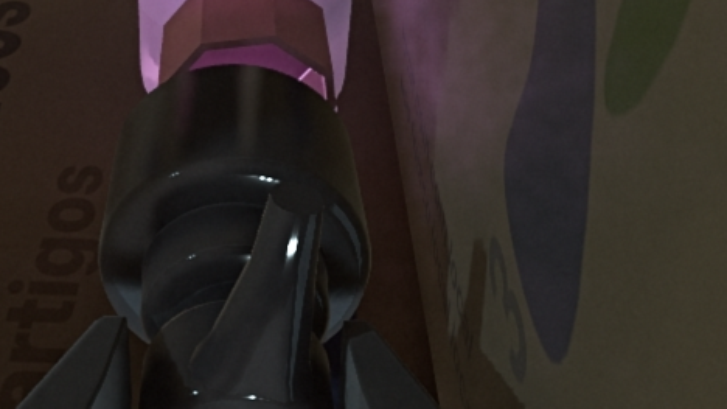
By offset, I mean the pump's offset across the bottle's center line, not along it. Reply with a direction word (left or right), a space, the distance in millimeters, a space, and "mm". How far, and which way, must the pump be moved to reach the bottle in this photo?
right 2.5 mm
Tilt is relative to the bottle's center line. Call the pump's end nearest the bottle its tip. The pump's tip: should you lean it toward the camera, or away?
toward
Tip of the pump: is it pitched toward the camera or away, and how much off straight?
Away, 4°
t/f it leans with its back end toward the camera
true
